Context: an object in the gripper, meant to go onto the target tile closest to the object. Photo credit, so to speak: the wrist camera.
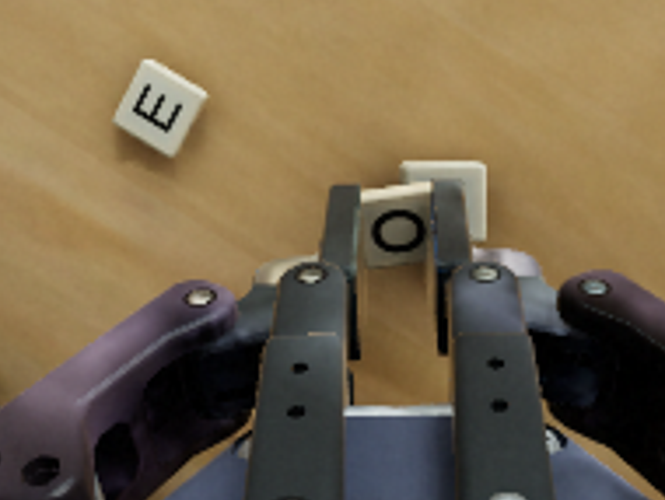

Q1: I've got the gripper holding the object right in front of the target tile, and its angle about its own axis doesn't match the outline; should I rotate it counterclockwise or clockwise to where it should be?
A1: Rotate it 7° clockwise.
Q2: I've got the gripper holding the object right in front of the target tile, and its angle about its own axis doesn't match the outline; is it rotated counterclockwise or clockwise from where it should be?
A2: It's rotated 7° counterclockwise from where it should be.
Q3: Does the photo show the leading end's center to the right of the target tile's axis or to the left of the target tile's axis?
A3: left
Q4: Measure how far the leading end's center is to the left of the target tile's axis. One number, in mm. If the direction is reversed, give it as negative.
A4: +10.2
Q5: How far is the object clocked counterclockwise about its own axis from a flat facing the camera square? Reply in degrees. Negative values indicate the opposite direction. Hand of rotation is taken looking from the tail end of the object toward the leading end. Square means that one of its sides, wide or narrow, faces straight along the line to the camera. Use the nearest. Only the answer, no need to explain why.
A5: +8
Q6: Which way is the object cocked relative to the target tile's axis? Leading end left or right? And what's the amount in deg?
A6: Hard to tell from this view: probably between 13° left and 33° right. I'd look again from closer, or from another side.
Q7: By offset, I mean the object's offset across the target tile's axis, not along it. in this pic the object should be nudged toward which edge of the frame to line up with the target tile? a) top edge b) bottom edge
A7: a
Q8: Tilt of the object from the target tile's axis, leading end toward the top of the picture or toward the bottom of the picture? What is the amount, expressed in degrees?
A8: Hard to tell from this view: somewhere between 23° up and 24° down. A closer look or another angle would help.
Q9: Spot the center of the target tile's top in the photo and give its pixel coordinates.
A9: (445, 204)
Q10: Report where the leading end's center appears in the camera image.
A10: (398, 222)
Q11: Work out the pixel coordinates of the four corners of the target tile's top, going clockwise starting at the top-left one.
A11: (403, 164), (486, 164), (486, 244), (405, 244)
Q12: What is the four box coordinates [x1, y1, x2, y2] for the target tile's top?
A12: [403, 164, 486, 244]
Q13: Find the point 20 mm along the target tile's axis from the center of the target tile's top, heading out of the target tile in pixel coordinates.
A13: (443, 223)
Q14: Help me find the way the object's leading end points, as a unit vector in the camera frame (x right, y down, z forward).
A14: [0.02, -0.53, 0.85]
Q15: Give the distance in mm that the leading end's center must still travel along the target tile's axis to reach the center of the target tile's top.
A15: Hard to tell from nearly end-on: about 0 to 17 mm. A side view would help.
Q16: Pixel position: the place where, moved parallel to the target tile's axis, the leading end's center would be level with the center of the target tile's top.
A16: (401, 215)
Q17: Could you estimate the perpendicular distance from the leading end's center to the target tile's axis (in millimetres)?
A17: 10.6
